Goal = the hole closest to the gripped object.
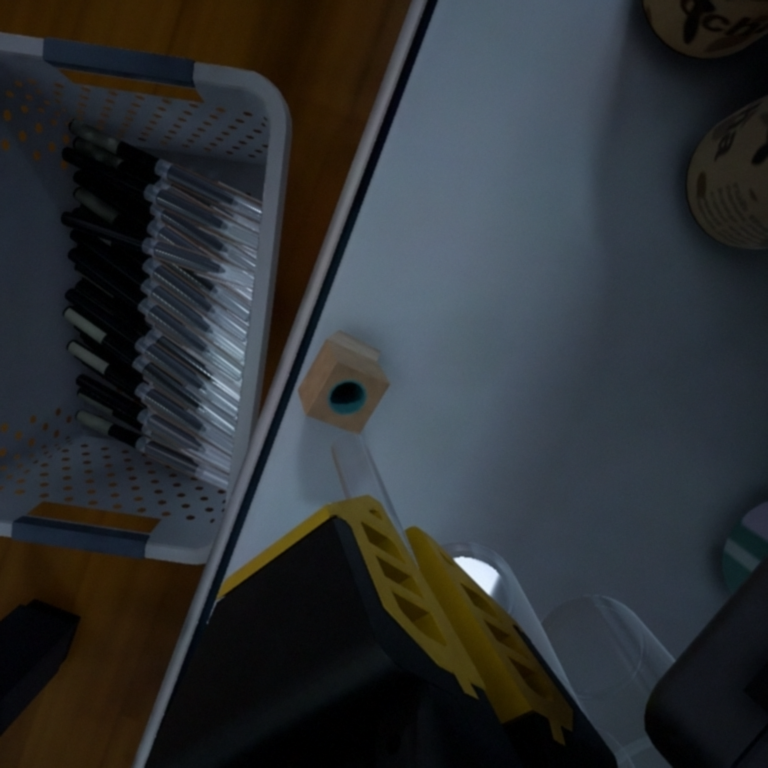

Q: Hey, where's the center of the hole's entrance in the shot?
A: (347, 397)
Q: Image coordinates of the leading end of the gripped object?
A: (347, 445)
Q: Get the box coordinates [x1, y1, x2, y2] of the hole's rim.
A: [330, 382, 364, 412]
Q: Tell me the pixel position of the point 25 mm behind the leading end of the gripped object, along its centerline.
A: (363, 487)
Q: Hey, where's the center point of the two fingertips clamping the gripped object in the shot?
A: (382, 520)
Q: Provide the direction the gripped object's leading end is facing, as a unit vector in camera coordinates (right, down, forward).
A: [-0.23, -0.40, 0.89]
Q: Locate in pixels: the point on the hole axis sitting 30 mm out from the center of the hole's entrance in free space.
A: (367, 441)
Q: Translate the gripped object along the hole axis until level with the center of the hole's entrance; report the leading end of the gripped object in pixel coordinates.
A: (332, 405)
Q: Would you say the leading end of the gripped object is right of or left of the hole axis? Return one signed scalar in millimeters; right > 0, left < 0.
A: -6
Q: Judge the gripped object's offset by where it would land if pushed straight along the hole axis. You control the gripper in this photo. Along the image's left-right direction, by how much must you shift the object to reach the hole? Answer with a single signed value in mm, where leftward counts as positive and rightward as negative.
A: -6 mm
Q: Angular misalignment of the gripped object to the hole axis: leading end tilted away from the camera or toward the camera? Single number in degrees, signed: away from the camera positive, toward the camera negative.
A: 4
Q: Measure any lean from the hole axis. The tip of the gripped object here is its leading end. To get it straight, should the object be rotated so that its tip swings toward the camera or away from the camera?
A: Toward the camera
